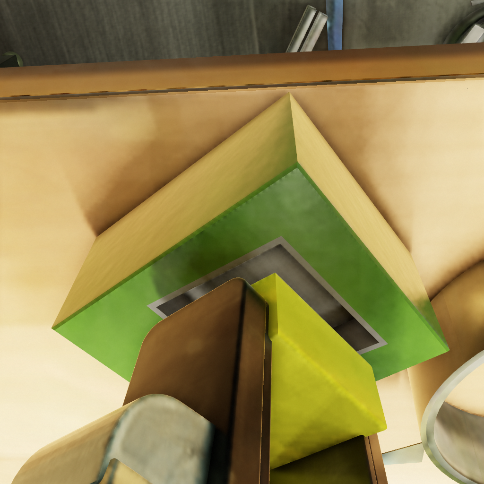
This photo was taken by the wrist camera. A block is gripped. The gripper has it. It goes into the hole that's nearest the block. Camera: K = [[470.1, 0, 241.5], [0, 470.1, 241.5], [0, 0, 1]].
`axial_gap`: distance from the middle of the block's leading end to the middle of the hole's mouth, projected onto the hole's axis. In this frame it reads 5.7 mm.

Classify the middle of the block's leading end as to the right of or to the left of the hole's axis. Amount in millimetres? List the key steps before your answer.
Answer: Leading end at [266, 347], hole at [269, 325]
Gap along the axis ≈ 5.7 mm
Pushed straight in, it lands at [266, 324]
Its miss has a component of 3.1 px to the left
Scale that way ≈ 5.05 px/mm
Offset = 3.1 / 5.05 = 0.6 mm
Answer: Left, 0.6 mm
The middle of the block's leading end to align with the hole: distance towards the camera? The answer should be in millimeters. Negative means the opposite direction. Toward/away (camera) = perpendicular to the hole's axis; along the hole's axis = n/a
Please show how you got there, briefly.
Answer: Leading end at [266, 347], hole at [269, 325]
Gap along the axis ≈ 5.7 mm
Pushed straight in, it lands at [266, 324]
Its miss has a component of 0.3 px nearer to the camera
Scale that way ≈ 3.53 px/mm
Offset = 0.3 / 3.53 = 0.1 mm
Answer: -0.1
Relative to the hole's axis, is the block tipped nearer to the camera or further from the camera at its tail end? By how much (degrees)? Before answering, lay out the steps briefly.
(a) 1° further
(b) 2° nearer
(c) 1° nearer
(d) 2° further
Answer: If it were straight, the block would be seen about 49° from end-on
It's seen about 47° from end-on
Its tail end leans 49 - 47 = 2° nearer to the camera, so its leading end points further from the camera
Answer: b
